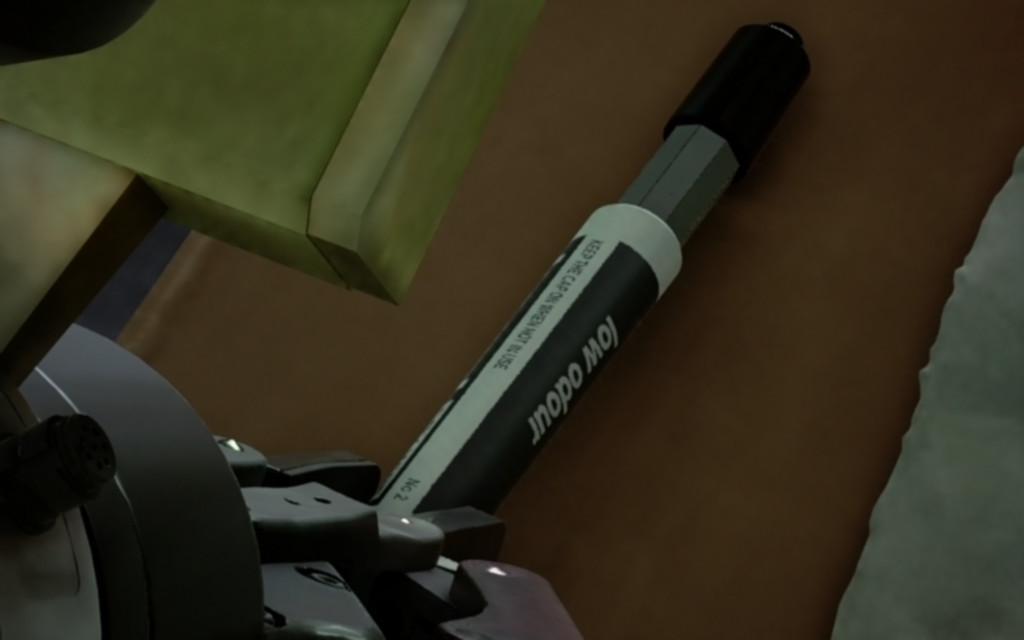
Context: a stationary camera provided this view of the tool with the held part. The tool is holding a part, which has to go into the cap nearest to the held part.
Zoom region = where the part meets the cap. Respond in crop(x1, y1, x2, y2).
crop(560, 40, 850, 330)
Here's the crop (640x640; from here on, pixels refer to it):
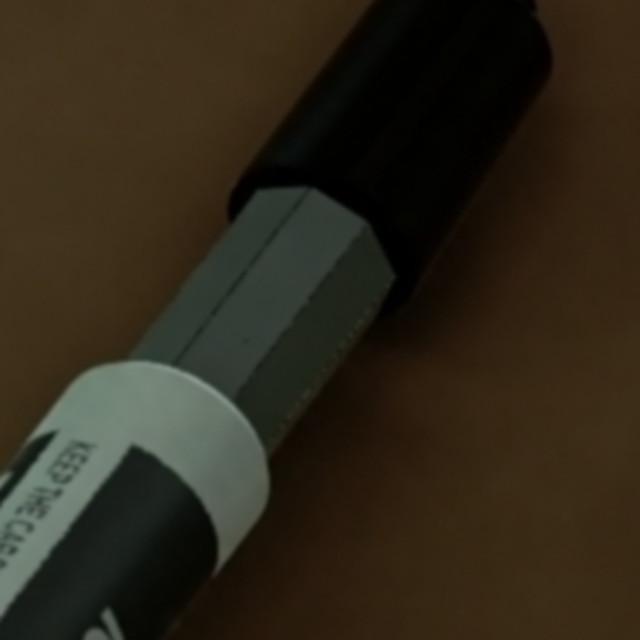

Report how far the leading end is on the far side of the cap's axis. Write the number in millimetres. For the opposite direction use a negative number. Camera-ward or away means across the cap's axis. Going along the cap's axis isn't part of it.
-5

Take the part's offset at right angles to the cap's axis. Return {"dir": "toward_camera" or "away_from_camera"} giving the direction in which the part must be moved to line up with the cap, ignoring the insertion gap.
{"dir": "away_from_camera"}

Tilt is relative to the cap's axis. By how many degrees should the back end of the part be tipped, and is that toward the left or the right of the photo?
2°, toward the right.

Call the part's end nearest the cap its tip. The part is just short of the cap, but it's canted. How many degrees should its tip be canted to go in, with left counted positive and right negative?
+2°

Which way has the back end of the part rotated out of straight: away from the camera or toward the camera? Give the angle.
Toward the camera, 5°

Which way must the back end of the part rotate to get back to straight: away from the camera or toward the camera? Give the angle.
Away from the camera, 5°

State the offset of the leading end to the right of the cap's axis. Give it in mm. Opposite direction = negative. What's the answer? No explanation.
0
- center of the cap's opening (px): [322, 242]
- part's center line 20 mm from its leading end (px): [195, 411]
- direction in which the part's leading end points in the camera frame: [0.50, -0.63, 0.59]
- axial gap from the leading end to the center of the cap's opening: 4 mm
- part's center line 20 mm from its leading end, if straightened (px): [195, 427]
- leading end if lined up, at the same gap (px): [297, 278]
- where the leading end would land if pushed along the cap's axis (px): [342, 216]
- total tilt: 5 degrees
